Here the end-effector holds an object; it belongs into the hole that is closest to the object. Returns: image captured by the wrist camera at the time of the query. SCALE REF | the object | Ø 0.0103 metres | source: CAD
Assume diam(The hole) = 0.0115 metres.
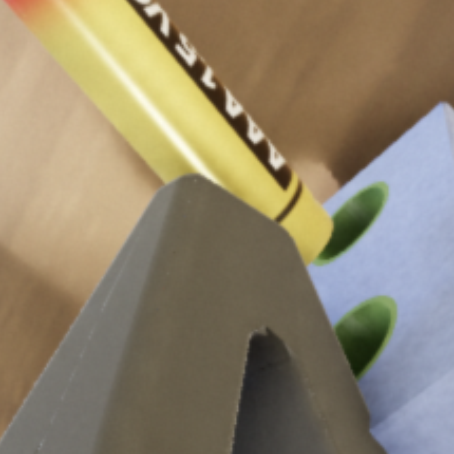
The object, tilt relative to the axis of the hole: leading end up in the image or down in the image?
down
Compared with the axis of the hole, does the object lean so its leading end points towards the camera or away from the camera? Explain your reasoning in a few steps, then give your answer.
If it were straight, the object would be seen about 71° from end-on
It's seen about 64° from end-on
Its back end leans 71 - 64 = 7° towards the camera, so its leading end points away from the camera
=> away
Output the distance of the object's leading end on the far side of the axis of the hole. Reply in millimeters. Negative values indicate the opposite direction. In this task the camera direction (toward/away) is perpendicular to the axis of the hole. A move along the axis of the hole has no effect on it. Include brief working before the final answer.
Leading end at (298, 257), hole at (347, 348)
Gap along the axis ≈ 8.3 mm
Pushed straight in, it lands at (355, 307)
Its miss has a component of 21.6 px away from the camera
Scale that way ≈ 4.0 px/mm
Offset = 21.6 / 4.0 = 5.4 mm
=> 5.4
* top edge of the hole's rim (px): (386, 304)
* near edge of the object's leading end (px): (315, 272)
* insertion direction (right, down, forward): [0.71, 0.65, 0.27]
